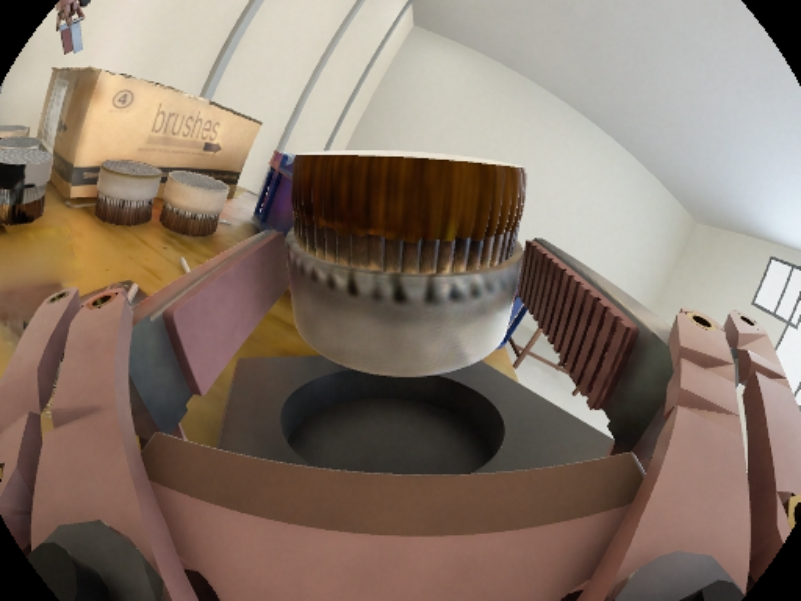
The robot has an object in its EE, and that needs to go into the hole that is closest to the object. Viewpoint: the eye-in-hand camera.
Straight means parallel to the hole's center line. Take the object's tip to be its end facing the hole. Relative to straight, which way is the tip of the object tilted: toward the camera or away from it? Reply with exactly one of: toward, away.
away
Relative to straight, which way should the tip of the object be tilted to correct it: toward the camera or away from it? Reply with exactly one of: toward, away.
toward
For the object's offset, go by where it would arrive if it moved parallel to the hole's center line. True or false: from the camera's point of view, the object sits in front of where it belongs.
False
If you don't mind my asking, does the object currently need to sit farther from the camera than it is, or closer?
closer
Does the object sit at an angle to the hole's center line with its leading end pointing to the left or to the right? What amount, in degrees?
Right, 1°
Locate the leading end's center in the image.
(401, 306)
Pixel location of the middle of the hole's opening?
(393, 411)
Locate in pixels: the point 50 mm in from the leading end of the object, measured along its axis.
(408, 172)
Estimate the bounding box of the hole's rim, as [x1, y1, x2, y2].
[280, 368, 504, 489]
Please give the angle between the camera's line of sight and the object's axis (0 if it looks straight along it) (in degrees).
61°
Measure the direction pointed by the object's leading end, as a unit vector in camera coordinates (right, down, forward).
[-0.05, 0.88, 0.47]
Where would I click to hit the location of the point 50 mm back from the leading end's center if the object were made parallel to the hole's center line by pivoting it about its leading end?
(410, 175)
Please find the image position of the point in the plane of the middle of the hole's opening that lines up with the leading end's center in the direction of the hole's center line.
(394, 394)
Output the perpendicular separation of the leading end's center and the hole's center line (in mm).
13.8 mm
